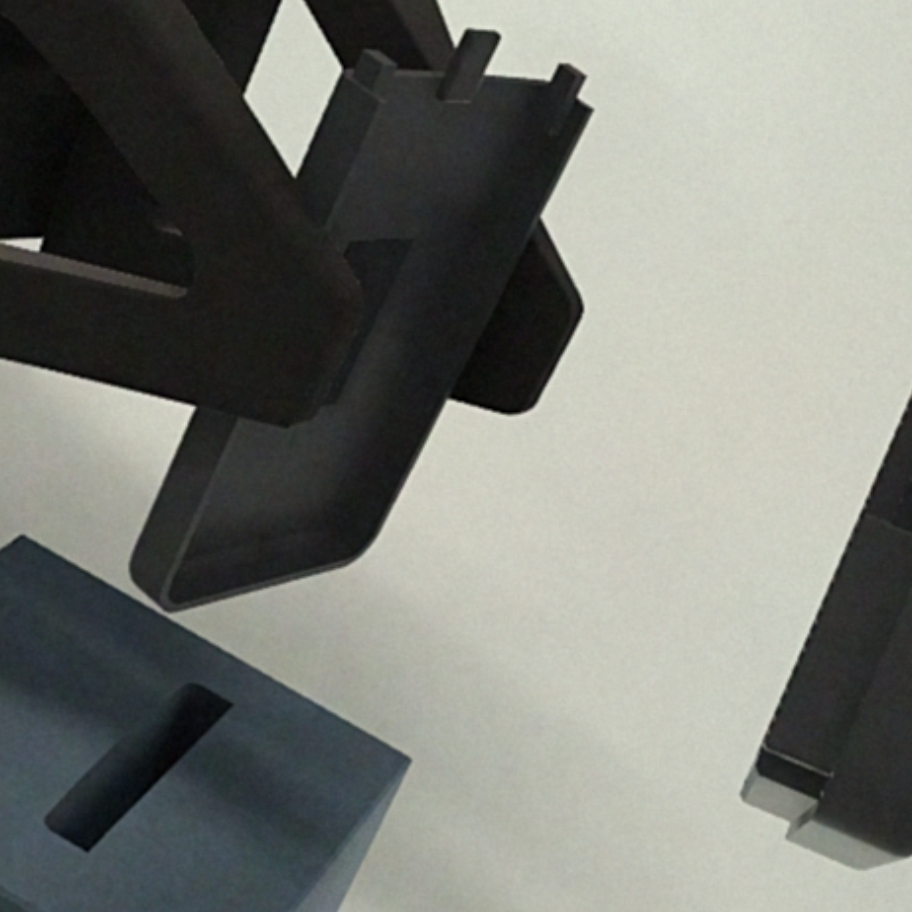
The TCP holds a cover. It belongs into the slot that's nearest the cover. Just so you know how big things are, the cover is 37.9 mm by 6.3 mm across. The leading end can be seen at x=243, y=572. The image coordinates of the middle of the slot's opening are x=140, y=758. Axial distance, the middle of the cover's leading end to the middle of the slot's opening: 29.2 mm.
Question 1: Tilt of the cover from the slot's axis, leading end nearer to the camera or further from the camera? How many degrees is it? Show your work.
If it were straight, the cover would be seen about 59° from end-on
It's seen about 62° from end-on
Its tail end leans 62 - 59 = 3° further from the camera, so its leading end points nearer to the camera
So: 3° nearer

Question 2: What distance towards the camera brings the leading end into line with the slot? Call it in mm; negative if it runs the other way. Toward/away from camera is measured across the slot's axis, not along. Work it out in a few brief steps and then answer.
Leading end at x=243, y=572, slot at x=140, y=758
Gap along the axis ≈ 29.2 mm
Pushed straight in, it lands at x=161, y=772
Its miss has a component of 4.5 px nearer to the camera
Scale that way ≈ 5.12 px/mm
Offset = 4.5 / 5.12 = 0.9 mm
So: -0.9

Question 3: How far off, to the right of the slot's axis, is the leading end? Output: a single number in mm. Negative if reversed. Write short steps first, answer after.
Leading end at x=243, y=572, slot at x=140, y=758
Gap along the axis ≈ 29.2 mm
Pushed straight in, it lands at x=161, y=772
Its miss has a component of 24.2 px to the right
Scale that way ≈ 8.67 px/mm
Offset = 24.2 / 8.67 = 2.8 mm
So: 2.8

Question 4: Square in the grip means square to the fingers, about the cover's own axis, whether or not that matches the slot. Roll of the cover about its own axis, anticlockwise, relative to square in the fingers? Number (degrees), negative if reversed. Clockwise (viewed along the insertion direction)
1

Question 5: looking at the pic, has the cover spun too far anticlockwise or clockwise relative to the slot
clockwise

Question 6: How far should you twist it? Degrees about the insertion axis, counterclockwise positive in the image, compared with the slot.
+17

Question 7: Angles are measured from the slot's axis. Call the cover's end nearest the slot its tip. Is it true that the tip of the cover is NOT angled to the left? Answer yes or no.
no
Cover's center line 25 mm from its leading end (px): x=335, y=378
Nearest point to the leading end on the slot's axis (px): x=221, y=558
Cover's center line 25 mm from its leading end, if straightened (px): x=324, y=377
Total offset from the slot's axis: 2.9 mm
